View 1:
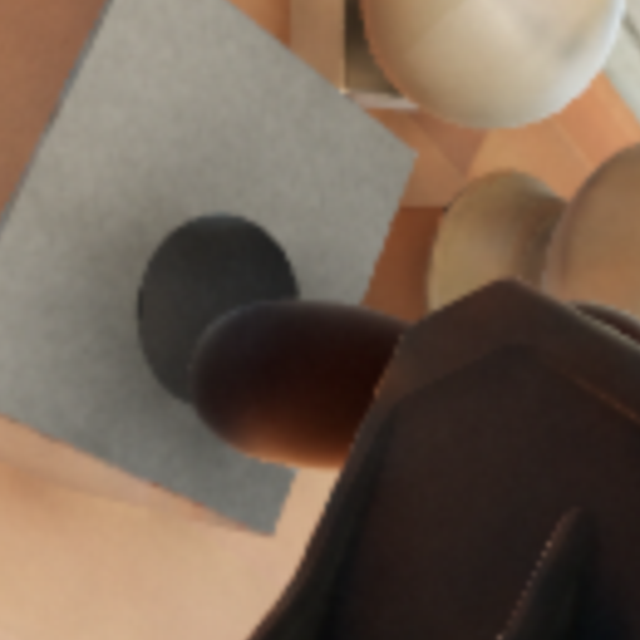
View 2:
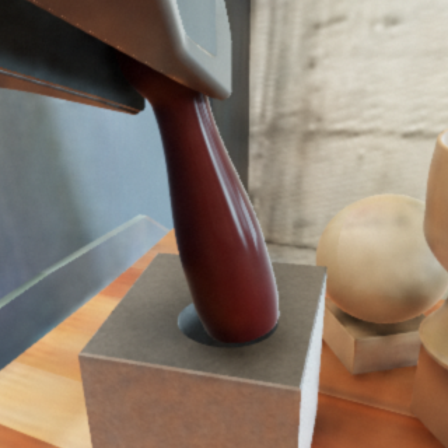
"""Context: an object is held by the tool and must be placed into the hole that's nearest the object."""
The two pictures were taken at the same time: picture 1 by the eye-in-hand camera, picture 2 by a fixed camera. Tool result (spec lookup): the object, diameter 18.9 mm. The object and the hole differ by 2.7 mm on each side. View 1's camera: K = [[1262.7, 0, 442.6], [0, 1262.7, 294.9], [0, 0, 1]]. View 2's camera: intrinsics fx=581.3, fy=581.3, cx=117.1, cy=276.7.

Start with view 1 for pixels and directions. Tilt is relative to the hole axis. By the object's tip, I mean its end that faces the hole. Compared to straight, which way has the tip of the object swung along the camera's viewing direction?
Away from the camera
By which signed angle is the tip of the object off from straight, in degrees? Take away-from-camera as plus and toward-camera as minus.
+13.3°
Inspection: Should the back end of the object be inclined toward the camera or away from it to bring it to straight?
The back end should be inclined 13.3° away from the camera.
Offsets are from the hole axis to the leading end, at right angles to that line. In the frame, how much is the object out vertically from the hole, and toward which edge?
7.7 mm, toward the bottom edge
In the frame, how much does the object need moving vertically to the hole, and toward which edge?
7.7 mm, toward the top edge
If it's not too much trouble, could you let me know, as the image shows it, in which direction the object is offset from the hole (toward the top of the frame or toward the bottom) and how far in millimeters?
Toward the bottom of the frame, 7.7 mm
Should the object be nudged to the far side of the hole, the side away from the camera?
No
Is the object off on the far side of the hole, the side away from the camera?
Yes
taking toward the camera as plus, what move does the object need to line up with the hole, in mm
+2.4 mm
